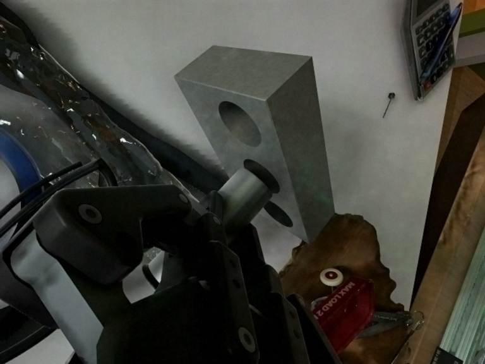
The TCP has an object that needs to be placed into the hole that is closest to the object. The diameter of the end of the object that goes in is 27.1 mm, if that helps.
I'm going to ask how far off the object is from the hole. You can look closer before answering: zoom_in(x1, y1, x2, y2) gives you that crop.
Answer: zoom_in(200, 140, 300, 240)
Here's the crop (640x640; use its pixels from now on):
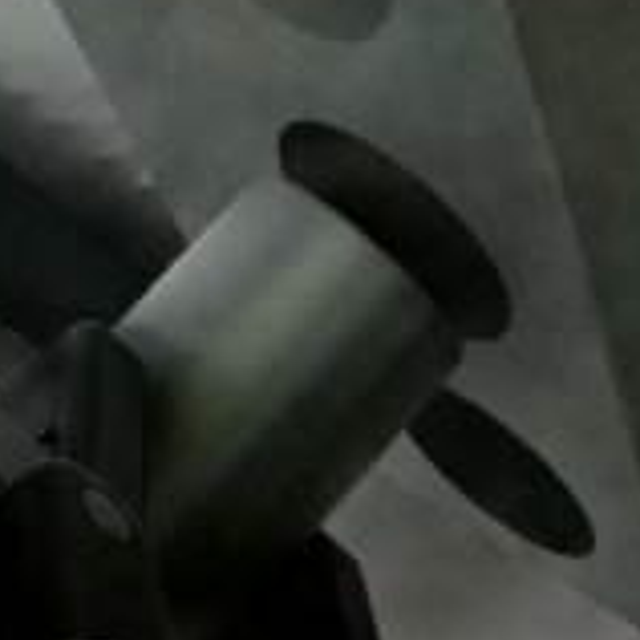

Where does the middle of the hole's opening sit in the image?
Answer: (391, 233)

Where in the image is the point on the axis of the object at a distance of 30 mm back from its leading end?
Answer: (153, 496)

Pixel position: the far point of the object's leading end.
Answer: (347, 281)

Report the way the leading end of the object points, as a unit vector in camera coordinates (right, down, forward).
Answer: [0.67, -0.73, 0.14]

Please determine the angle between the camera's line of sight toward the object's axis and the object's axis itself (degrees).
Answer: 80°

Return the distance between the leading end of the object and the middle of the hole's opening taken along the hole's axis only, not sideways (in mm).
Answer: 3.8 mm

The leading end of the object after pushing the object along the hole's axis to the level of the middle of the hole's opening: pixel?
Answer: (387, 238)

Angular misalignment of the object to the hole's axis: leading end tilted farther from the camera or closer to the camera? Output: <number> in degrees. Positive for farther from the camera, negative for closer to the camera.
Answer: -10

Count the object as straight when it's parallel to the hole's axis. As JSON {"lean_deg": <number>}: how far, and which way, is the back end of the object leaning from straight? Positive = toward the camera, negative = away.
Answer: {"lean_deg": -10}

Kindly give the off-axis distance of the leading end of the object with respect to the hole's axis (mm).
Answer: 1.5 mm
